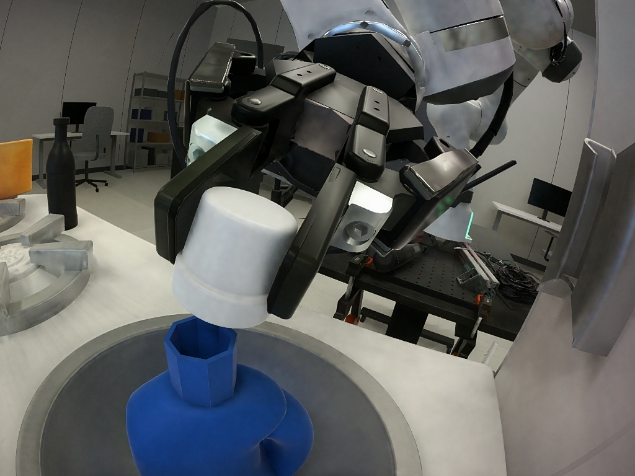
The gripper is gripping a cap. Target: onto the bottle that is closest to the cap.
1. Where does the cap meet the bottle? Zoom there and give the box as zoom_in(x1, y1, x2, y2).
zoom_in(60, 110, 360, 410)
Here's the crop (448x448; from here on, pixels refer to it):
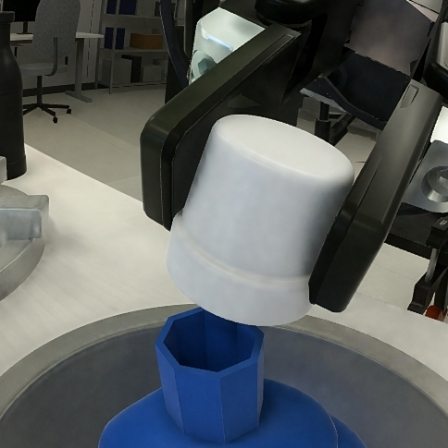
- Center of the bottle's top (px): (210, 338)
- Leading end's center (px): (242, 272)
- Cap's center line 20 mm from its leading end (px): (280, 161)
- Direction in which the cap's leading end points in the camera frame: [-0.40, 0.86, 0.31]
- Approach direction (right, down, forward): [-0.18, 0.93, 0.33]

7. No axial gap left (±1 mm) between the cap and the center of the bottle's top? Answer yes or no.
No
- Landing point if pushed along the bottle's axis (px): (240, 343)

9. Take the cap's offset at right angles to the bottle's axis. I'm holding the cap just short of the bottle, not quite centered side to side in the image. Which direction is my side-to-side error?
Rightward.

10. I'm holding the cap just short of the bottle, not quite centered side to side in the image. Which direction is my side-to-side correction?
Leftward.

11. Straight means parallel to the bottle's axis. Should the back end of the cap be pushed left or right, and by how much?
Left, 13°

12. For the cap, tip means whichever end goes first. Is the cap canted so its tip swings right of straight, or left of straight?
Left
